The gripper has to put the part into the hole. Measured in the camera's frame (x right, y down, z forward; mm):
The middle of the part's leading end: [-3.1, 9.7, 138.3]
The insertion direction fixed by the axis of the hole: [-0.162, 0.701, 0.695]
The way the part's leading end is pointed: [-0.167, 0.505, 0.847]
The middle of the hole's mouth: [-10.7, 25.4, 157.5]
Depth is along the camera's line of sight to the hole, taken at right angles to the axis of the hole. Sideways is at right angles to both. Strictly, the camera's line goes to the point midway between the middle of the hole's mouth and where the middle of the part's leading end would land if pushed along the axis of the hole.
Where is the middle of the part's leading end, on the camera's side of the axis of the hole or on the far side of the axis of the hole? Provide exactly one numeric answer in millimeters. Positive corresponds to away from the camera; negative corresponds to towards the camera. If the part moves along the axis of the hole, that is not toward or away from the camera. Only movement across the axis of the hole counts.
-2.2
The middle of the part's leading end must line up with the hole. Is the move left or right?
left
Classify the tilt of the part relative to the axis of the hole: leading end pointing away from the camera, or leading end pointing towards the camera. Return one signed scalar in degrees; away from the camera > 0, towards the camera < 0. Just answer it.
+14.0
